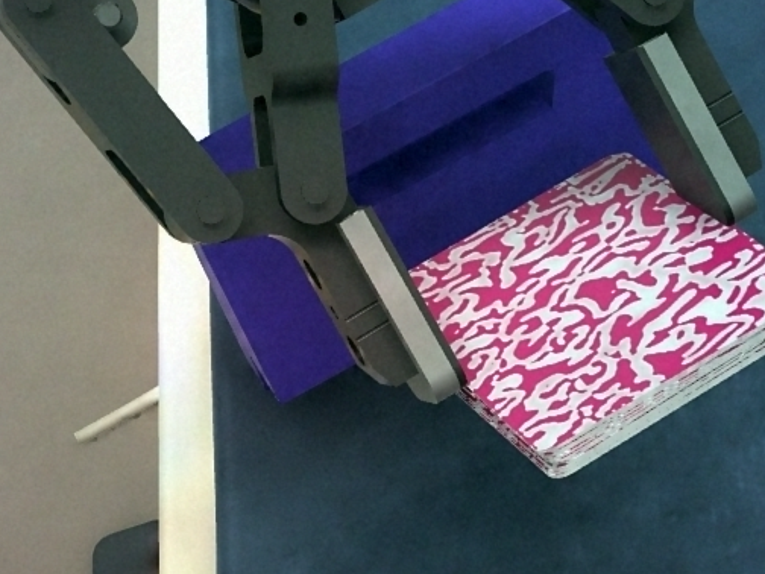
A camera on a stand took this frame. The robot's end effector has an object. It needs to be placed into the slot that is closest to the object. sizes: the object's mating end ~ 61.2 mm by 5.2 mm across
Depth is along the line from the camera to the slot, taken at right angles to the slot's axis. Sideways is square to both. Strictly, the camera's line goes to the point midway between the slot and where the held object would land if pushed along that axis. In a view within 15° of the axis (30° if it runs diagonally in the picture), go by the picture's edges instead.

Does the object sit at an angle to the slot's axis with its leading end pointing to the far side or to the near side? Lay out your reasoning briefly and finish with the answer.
If it were straight, the object would be seen about 38° from end-on
It's seen about 29° from end-on
Its rear end leans 38 - 29 = 9° to the near side, so its leading end points to the far side
Answer: Far side
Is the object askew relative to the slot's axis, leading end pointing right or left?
Left
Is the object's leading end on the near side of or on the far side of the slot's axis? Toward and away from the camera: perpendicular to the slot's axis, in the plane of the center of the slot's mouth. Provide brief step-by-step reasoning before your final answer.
Leading end at (493, 232), slot at (422, 157)
Gap along the axis ≈ 40.8 mm
Pushed straight in, it lands at (418, 139)
Its miss has a component of 16.4 px to the near side
Scale that way ≈ 3.88 px/mm
Offset = 16.4 / 3.88 = 4.2 mm
Answer: Near side
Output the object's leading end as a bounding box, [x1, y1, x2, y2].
[369, 152, 615, 314]
